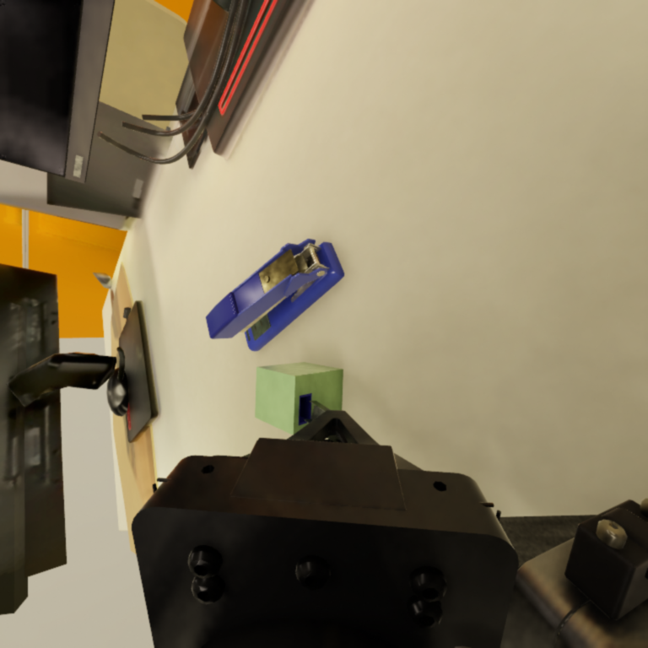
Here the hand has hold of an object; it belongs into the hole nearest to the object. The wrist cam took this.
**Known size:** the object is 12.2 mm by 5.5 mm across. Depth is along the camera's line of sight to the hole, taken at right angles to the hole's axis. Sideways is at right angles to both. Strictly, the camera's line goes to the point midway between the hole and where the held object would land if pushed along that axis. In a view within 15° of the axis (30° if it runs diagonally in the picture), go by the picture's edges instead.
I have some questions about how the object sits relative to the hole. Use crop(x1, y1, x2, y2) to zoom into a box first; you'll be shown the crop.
crop(250, 370, 350, 470)
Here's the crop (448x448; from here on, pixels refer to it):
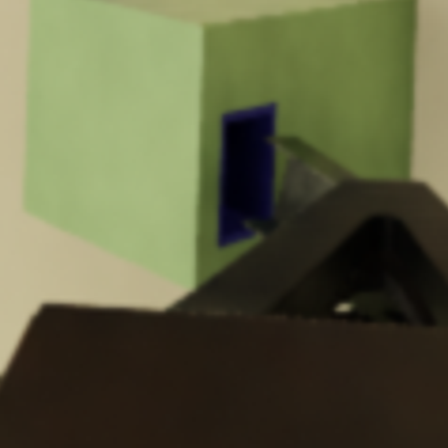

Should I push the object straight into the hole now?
No. Swing the object's tail end 11.0° toward the top of the picture, pivoting on its leading end. Roll it 8.4° anticlockwise, as seen from its tail end. Then push it straight in.

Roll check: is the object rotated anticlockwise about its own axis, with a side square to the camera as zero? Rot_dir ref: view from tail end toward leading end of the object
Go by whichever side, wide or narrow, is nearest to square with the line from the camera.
Yes

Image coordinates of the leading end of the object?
(269, 179)

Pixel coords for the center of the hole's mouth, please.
(247, 173)

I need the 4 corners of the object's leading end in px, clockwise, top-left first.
(266, 136), (296, 135), (273, 221), (242, 223)

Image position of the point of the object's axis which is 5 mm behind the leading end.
(292, 195)

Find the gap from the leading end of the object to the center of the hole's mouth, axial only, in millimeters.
4.0

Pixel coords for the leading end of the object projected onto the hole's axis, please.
(267, 181)

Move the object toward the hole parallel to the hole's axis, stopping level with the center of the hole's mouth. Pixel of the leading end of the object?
(249, 172)

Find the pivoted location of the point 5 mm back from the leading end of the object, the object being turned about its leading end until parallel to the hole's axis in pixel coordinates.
(295, 188)
